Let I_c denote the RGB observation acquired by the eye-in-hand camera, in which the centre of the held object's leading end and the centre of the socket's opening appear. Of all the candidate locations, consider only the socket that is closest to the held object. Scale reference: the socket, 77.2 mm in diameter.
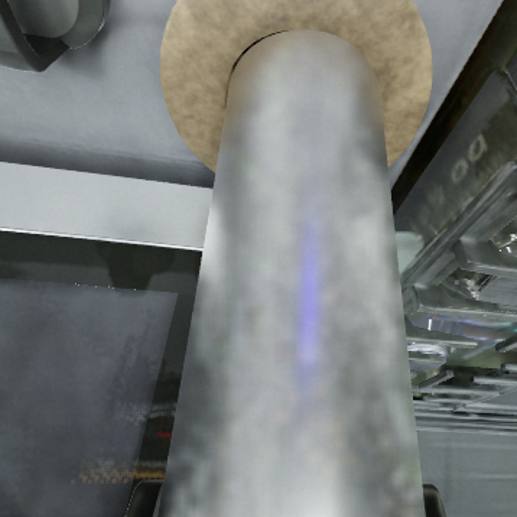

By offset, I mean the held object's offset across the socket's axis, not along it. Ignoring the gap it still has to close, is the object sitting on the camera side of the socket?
Yes
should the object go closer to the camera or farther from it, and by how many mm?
farther from the camera, 7.9 mm
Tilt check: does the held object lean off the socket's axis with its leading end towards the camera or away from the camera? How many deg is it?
8.8 deg towards
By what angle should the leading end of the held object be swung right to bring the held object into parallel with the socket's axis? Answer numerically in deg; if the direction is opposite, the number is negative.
-0.9
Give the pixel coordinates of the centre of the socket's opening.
(296, 110)
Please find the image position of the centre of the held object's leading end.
(304, 104)
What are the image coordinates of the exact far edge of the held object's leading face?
(302, 156)
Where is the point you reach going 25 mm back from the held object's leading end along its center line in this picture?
(303, 141)
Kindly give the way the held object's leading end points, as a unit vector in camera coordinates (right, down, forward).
[0.02, -0.90, 0.43]
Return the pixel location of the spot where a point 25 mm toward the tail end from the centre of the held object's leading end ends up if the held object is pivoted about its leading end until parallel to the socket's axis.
(304, 135)
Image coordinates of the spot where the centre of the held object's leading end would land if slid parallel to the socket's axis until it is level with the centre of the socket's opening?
(304, 96)
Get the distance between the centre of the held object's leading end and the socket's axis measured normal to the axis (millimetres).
8.7
